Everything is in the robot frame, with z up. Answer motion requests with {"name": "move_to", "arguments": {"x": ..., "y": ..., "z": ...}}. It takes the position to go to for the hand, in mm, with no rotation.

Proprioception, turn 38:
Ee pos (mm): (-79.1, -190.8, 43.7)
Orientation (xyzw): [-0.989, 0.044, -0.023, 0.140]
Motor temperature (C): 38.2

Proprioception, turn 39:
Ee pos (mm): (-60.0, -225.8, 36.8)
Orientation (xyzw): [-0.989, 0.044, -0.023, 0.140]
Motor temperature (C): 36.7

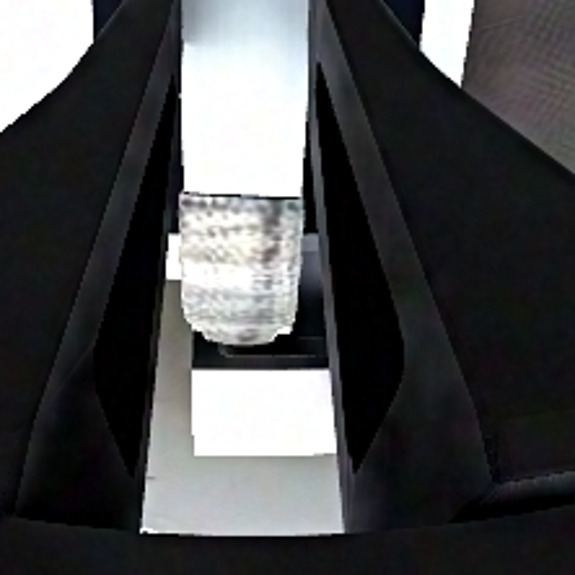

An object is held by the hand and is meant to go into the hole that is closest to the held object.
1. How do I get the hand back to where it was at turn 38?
{"name": "move_to", "arguments": {"x": -79.1, "y": -190.8, "z": 43.7}}
